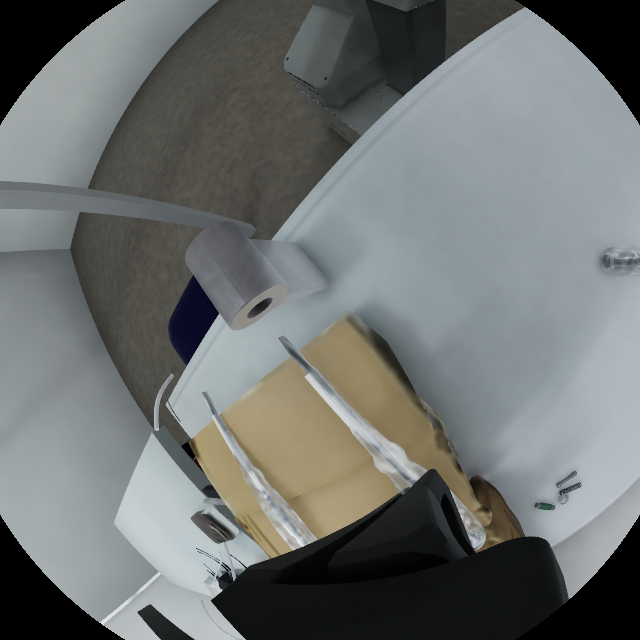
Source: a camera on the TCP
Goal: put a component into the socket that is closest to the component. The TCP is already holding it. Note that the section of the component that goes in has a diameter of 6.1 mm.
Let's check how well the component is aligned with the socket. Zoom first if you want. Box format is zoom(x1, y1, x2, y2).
zoom(210, 260, 360, 410)
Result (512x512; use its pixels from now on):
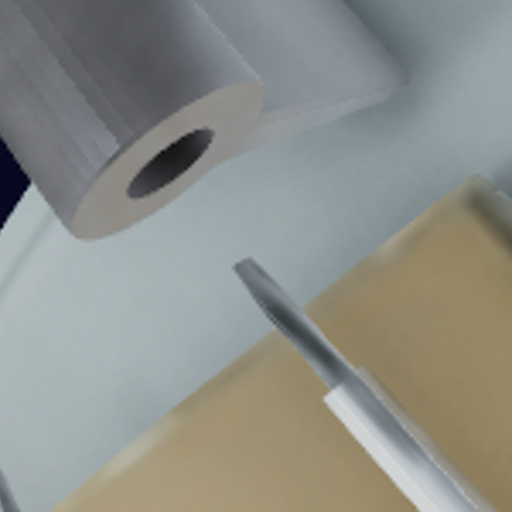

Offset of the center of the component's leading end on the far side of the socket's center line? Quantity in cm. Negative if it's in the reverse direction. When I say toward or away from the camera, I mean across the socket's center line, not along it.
-0.01

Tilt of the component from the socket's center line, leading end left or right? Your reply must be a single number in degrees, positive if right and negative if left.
-1

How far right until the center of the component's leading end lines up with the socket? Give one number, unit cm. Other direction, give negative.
+0.05

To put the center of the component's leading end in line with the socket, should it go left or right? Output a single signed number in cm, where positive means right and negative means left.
+0.05

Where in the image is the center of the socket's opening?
(170, 164)

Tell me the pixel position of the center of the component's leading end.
(241, 261)

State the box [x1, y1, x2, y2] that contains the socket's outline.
[126, 127, 213, 199]

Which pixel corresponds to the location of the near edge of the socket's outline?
(160, 151)

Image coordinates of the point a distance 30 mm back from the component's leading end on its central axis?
(424, 472)

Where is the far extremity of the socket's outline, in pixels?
(179, 175)

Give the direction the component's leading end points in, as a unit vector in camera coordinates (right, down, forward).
[-0.66, -0.75, 0.09]

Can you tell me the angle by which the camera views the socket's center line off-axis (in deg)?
73°

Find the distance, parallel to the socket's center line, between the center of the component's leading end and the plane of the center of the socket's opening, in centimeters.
1.36 cm

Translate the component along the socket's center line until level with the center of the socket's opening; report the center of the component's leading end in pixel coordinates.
(167, 166)
